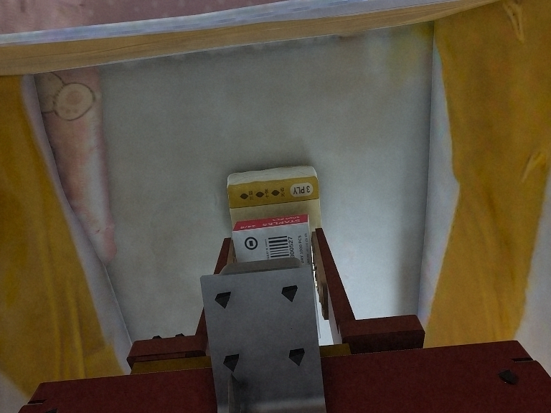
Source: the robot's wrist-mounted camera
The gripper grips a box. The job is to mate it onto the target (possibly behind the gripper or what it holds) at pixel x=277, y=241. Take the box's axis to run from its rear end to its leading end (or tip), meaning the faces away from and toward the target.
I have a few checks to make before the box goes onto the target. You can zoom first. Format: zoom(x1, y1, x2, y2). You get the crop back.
zoom(130, 80, 410, 360)
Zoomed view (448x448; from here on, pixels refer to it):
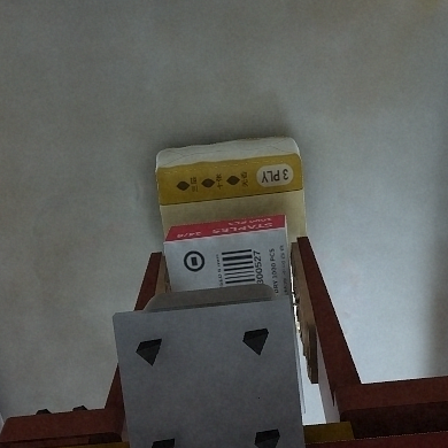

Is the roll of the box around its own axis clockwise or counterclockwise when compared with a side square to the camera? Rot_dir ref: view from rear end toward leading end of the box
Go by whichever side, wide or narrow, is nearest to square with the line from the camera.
counterclockwise

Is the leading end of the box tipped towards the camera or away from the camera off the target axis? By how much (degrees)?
away, 4°

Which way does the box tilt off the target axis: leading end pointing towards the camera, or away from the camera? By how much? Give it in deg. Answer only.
away, 4°

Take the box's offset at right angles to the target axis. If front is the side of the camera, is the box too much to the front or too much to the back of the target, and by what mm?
Too much to the back, 11 mm.

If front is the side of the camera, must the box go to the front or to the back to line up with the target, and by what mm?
To the front, 11 mm.
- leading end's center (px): (238,310)
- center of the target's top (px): (236,257)
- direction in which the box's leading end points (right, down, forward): [0.01, -0.32, 0.95]
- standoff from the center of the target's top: 19 mm
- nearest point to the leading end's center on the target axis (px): (238,284)
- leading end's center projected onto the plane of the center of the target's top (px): (237,282)
